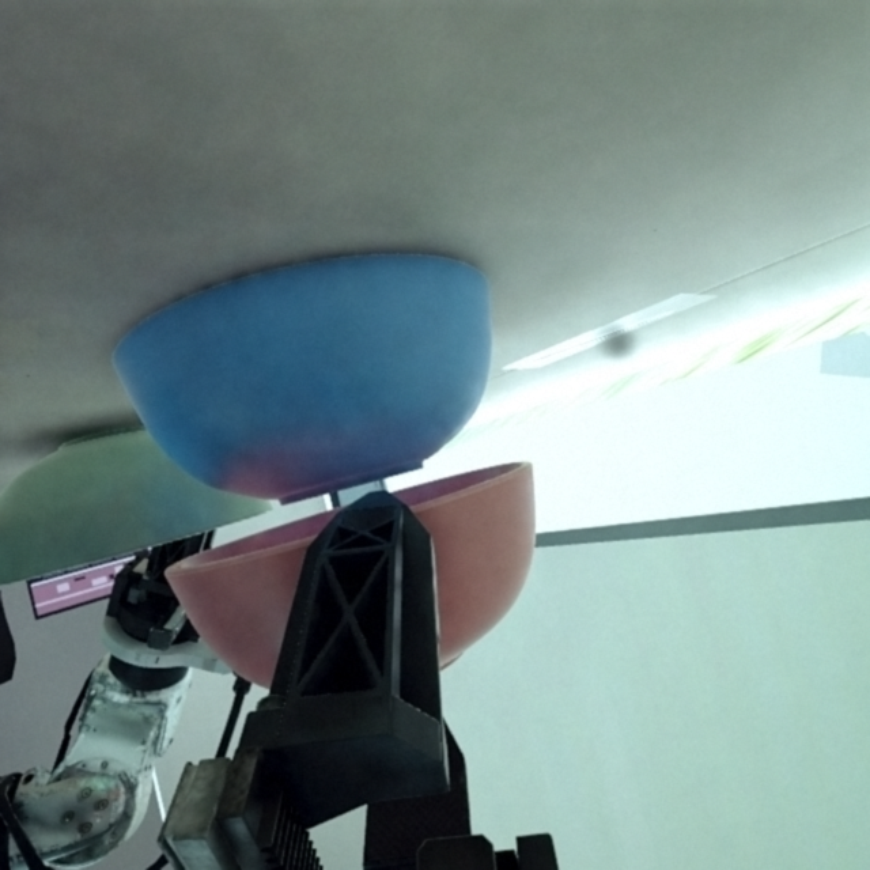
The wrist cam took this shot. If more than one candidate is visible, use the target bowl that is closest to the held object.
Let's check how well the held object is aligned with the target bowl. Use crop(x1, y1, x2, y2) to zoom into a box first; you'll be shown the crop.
crop(50, 310, 560, 820)
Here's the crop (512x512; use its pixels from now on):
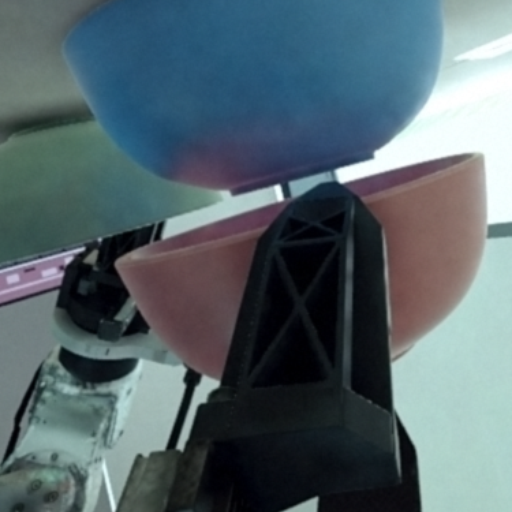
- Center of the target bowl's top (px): (305, 177)
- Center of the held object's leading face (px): (308, 199)
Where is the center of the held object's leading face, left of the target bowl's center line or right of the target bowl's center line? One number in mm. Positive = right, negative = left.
-0.7
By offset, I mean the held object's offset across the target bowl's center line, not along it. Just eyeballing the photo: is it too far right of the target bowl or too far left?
It's too far left.
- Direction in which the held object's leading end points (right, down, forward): [-0.27, -0.96, 0.04]
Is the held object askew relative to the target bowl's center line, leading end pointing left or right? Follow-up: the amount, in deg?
1.2° left
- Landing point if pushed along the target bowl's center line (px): (303, 178)
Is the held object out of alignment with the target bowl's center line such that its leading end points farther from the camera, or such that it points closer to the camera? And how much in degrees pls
1.2° closer
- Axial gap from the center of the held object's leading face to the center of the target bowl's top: 8.2 mm
